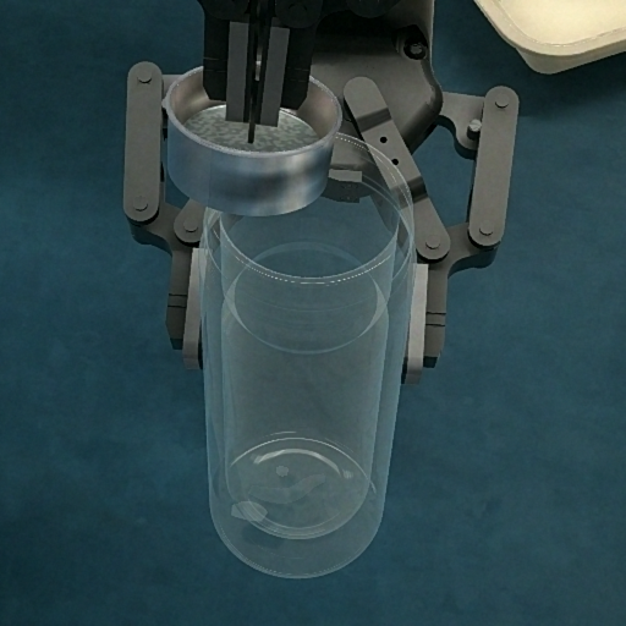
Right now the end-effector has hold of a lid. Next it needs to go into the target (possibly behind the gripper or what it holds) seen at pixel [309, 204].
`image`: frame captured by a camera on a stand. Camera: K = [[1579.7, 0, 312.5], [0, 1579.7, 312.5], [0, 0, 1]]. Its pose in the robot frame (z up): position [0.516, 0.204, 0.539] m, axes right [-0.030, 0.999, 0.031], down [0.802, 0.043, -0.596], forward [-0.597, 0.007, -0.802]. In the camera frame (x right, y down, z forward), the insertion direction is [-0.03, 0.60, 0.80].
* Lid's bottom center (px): (247, 169)
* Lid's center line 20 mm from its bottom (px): (253, 111)
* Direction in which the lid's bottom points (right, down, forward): [-0.11, 0.77, 0.62]
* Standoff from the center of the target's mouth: 8.7 mm
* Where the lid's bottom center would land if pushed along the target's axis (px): (247, 188)
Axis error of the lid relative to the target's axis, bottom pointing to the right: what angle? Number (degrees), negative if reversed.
-4
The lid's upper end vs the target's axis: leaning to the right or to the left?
Right
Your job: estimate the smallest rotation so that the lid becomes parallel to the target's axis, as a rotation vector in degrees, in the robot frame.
[4, 15, 0]
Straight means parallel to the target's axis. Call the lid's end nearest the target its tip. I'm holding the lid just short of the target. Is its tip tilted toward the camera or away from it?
Toward the camera.
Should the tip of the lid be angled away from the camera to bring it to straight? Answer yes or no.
yes
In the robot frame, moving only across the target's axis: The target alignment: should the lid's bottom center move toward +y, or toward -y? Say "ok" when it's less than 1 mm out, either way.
+y
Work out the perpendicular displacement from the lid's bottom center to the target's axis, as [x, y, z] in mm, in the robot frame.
[5.2, 18.7, 0.0]
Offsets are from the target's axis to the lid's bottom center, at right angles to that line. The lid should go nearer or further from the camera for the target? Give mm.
Nearer, 5.7 mm.
